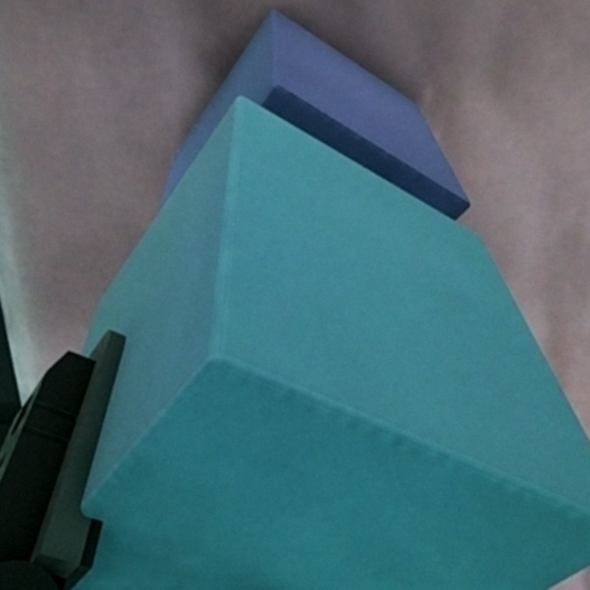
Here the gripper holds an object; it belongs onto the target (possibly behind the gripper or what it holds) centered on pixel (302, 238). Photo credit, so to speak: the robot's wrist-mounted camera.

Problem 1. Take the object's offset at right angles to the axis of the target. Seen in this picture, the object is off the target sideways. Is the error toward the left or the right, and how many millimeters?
Toward the left, 5.2 mm
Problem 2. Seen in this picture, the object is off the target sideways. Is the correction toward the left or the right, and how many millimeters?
Toward the right, 5.2 mm
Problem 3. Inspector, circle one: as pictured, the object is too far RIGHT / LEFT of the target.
Left
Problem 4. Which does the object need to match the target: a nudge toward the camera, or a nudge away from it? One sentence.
It needs a nudge away from the camera.
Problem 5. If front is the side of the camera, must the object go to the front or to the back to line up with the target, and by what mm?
To the back, 5.1 mm.
